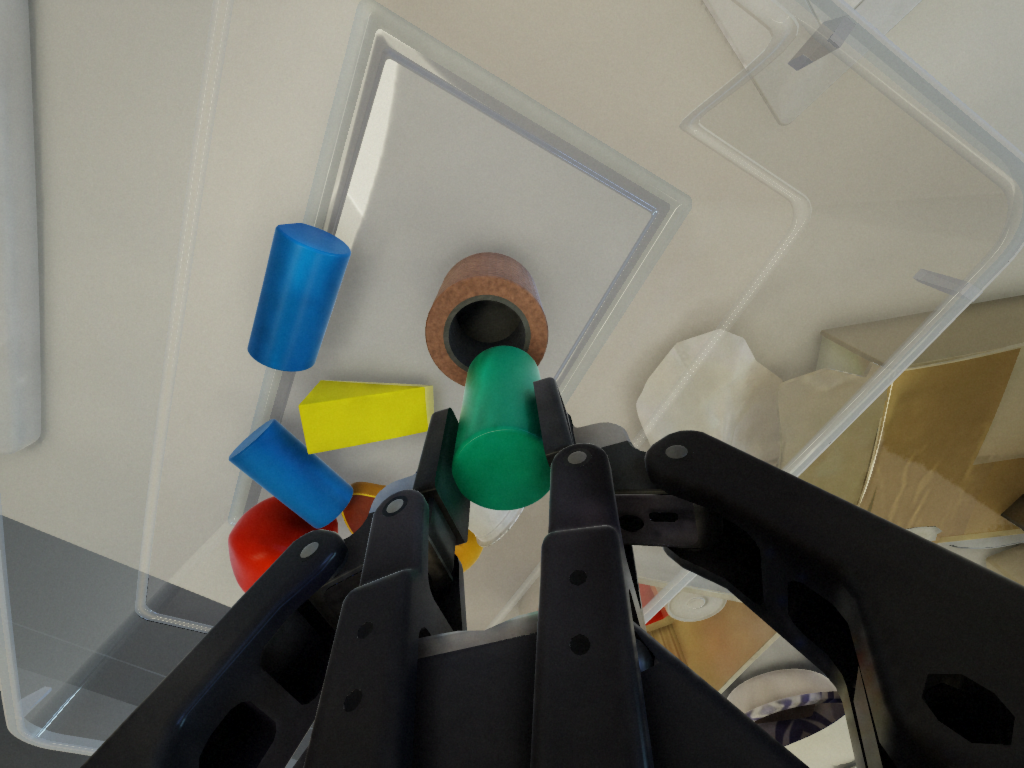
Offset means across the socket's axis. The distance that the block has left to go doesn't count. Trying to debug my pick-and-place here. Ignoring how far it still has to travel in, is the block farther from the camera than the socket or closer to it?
Farther
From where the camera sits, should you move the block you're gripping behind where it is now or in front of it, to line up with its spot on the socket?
In front
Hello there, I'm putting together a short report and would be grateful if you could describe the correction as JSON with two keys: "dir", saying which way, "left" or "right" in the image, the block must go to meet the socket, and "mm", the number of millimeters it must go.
{"dir": "left", "mm": 7}
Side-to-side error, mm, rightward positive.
7 mm
